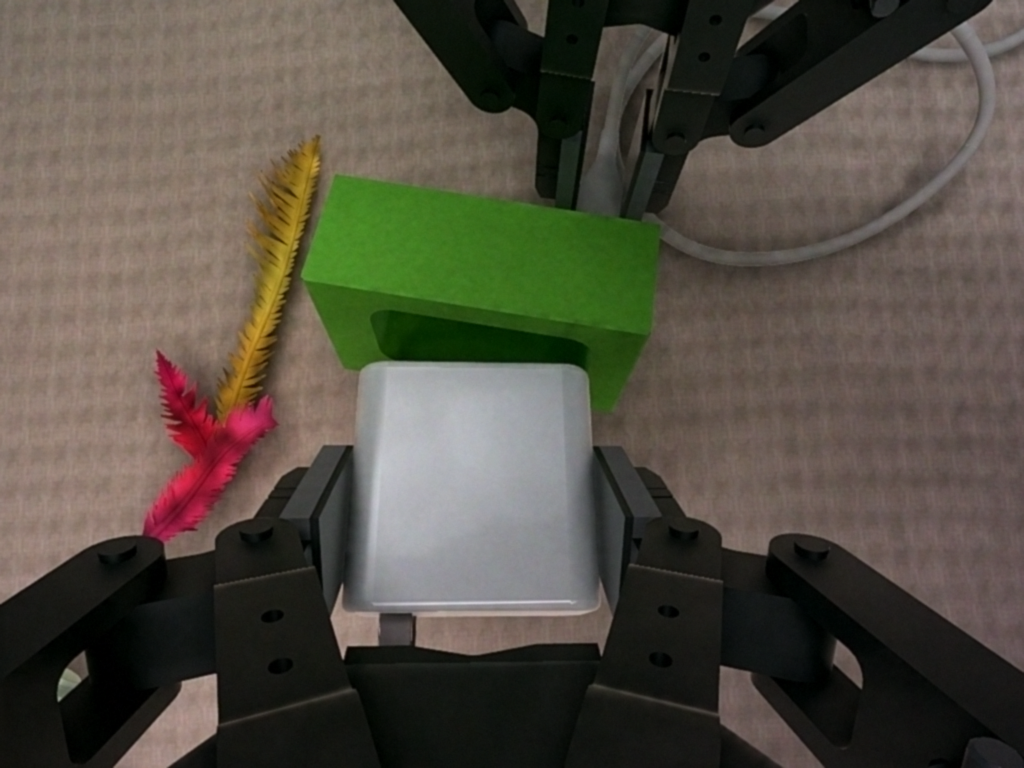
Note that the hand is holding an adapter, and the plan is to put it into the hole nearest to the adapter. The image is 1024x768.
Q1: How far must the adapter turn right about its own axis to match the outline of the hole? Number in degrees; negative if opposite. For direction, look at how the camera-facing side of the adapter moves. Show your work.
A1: Across its leading end, its midline runs from (365, 380) to (582, 383)
Matched to the hole, that would run from (365, 381) to (582, 382)
So it's rolled about 2° right
Answer: -2
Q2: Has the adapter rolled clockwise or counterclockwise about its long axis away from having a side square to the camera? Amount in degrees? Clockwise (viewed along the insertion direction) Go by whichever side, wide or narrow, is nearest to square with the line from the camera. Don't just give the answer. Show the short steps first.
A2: Across its leading end, its midline runs from (365, 380) to (582, 383)
Square to the camera, that would run from (365, 380) to (582, 383)
So it's rolled about 0°
Answer: 0°
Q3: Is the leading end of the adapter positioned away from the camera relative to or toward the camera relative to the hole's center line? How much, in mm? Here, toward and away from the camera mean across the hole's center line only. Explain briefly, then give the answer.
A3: Leading end at (474, 382), hole at (480, 352)
Gap along the axis ≈ 9.5 mm
Pushed straight in, it lands at (482, 346)
Its miss has a component of 6.1 px toward the camera
Scale that way ≈ 1.78 px/mm
Offset = 6.1 / 1.78 = 3.4 mm
Answer: Toward, 3.4 mm
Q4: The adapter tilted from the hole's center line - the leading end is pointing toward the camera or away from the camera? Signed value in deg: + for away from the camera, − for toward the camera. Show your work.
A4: If it were straight, the adapter would be seen about 67° from end-on
It's seen about 69° from end-on
Its back end leans 69 - 67 = 2° away from the camera, so its leading end points toward the camera
Answer: -2
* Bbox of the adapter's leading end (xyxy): [356, 357, 592, 402]
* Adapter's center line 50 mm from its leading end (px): (472, 605)
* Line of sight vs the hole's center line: 65°
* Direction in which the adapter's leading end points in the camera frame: [-0.01, -0.93, 0.36]
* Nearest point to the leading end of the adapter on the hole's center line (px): (473, 387)
